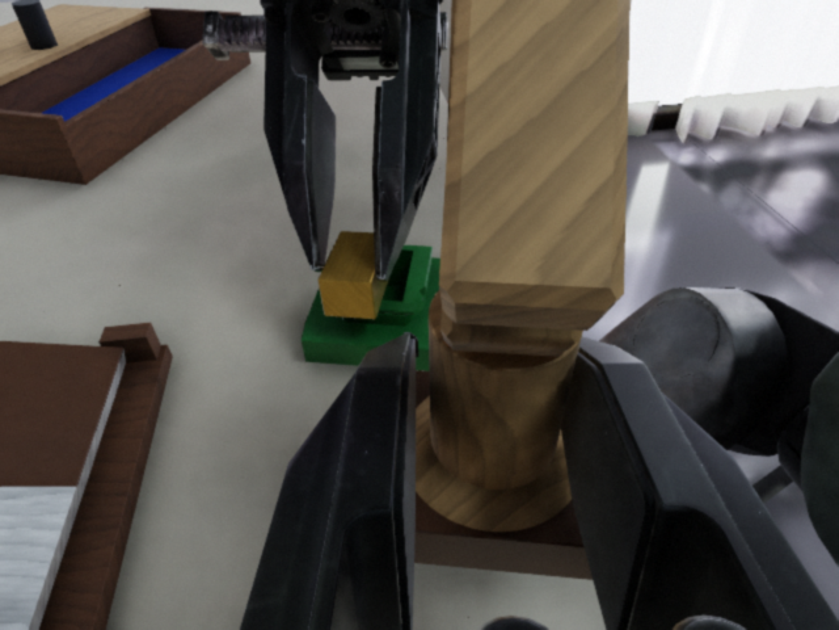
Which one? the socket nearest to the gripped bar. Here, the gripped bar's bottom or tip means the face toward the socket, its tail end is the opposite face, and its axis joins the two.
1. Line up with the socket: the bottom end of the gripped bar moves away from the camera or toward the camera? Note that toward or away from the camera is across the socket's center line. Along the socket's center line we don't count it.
away

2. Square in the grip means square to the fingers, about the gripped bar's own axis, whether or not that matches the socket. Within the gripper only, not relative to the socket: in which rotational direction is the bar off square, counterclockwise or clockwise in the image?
Clockwise

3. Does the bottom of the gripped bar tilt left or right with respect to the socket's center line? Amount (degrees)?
right, 1 degree

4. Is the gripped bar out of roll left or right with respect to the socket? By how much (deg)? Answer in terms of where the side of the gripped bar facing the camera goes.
left, 2 degrees
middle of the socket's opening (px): (382, 273)
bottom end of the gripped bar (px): (359, 292)
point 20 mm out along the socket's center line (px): (378, 221)
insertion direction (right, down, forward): [0.02, 0.75, 0.67]
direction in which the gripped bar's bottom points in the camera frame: [0.04, 0.76, 0.65]
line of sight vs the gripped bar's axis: 52 degrees
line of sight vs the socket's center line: 53 degrees
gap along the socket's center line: 0.002 m
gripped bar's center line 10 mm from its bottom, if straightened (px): (356, 266)
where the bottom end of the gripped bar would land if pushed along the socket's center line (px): (360, 296)
